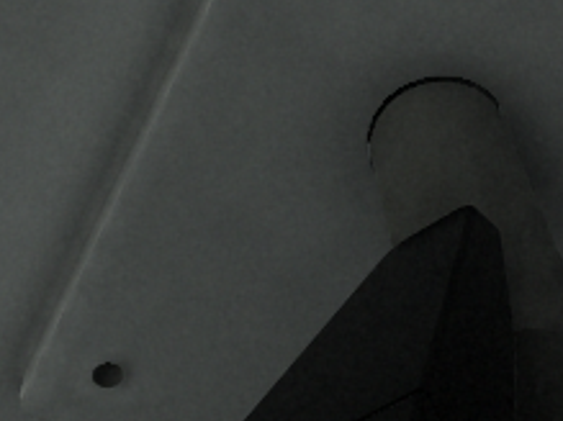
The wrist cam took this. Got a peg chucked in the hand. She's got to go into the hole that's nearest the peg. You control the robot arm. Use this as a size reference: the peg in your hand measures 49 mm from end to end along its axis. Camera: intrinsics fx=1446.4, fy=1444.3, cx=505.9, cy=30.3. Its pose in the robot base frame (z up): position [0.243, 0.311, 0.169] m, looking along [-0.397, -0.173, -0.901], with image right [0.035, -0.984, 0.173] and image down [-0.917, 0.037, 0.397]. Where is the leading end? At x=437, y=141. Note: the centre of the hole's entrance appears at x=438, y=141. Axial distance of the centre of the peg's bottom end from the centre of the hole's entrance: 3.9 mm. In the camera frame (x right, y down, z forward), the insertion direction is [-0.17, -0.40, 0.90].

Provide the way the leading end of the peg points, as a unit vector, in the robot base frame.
[0.00, 0.02, -1.00]

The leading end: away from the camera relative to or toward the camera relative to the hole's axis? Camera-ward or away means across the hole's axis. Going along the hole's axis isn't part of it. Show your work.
Leading end at x=437, y=141, hole at x=438, y=141
Gap along the axis ≈ 3.9 mm
Pushed straight in, it lands at x=433, y=126
Its miss has a component of 16.0 px toward the camera
Scale that way ≈ 7.27 px/mm
Offset = 16.0 / 7.27 = 2.2 mm
=> Toward

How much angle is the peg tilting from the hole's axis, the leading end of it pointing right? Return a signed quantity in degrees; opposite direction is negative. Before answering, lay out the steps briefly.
Leading end at x=437, y=141
30 mm back along its center line: x=483, y=280
If it were straight, that would be at x=477, y=281
The difference has a component of 5.8 px right
At about 10.08 px/mm, that's 5.8 / 10.08 = 0.6 mm
Its back end leans asin(0.6 / 30) = 1° that way, so its leading end points left
=> -1

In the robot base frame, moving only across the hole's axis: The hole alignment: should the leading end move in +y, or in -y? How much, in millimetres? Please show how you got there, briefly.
Move right ≈ 0.1 mm, along [0.25, -0.97, 0.00]
Move away from the camera ≈ 2.2 mm, along [-0.97, -0.25, 0.00]
y: 0.1 × -0.97 + 2.2 × -0.25 = -0.6 mm
=> -y, 0.6 mm

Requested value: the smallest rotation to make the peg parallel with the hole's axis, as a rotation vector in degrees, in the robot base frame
[-1, 0, 0]

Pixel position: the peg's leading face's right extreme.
x=503, y=121

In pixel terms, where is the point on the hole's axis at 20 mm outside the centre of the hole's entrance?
x=462, y=226

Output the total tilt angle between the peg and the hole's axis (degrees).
1°

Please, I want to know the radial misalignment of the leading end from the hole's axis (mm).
2.2 mm
